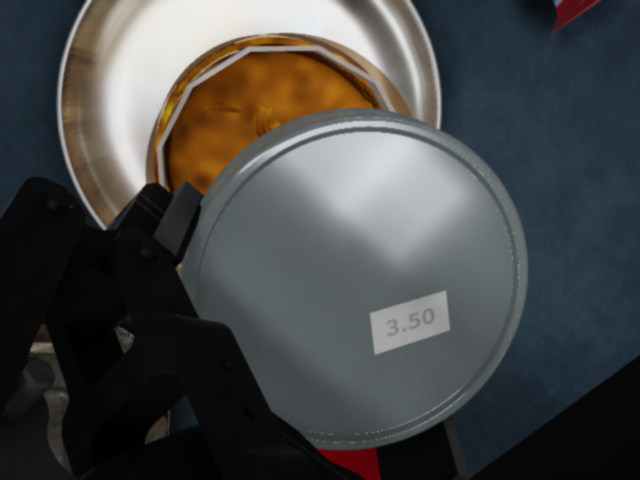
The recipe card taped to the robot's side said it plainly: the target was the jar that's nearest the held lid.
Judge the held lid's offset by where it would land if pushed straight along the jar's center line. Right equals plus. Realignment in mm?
-10.6 mm
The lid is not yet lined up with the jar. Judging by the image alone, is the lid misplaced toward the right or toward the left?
Toward the right
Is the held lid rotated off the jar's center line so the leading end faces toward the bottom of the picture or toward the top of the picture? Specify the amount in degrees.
down, 1 deg
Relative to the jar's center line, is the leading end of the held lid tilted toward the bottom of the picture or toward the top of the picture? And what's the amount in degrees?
down, 1 deg
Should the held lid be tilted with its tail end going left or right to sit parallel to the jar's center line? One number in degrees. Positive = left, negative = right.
0
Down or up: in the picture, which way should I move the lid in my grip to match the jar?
up
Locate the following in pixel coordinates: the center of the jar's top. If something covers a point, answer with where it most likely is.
x=287, y=177
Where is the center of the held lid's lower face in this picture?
x=351, y=276
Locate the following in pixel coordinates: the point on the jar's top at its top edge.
x=286, y=42
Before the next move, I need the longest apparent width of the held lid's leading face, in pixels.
335 px
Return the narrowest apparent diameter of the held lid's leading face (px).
310 px
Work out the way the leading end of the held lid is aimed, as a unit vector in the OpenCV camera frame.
[-0.18, -0.26, 0.95]
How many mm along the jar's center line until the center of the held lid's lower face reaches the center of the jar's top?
Unclear from nearly end-on: about 22 to 45 mm. A look from the side would settle it.
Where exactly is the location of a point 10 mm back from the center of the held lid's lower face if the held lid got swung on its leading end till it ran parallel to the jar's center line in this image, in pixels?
x=360, y=290
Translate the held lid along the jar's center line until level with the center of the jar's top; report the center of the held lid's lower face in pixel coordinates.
x=322, y=234
